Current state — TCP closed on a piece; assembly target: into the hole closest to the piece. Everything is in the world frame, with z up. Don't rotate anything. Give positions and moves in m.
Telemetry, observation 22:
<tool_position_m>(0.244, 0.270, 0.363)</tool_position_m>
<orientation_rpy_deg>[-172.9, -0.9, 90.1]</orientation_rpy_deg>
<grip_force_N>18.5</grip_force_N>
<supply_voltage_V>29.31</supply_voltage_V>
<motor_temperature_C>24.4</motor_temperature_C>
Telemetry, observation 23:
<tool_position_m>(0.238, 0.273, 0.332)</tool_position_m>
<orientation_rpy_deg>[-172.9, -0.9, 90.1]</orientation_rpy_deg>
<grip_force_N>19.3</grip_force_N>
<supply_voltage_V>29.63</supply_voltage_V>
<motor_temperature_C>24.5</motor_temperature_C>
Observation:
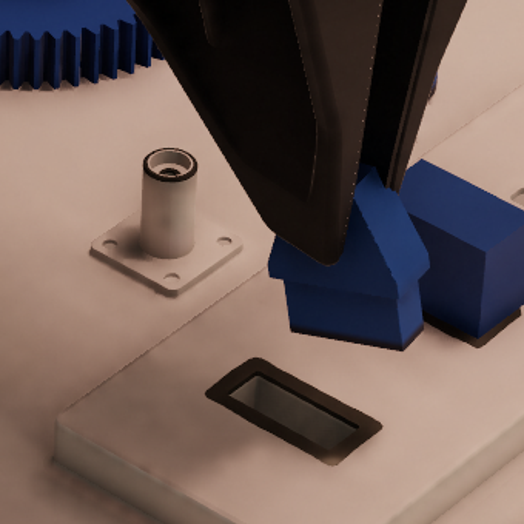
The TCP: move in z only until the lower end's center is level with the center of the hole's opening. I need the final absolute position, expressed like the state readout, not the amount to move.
(0.238, 0.273, 0.317)

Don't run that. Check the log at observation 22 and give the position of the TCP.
(0.244, 0.270, 0.363)

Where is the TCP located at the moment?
(0.238, 0.273, 0.332)
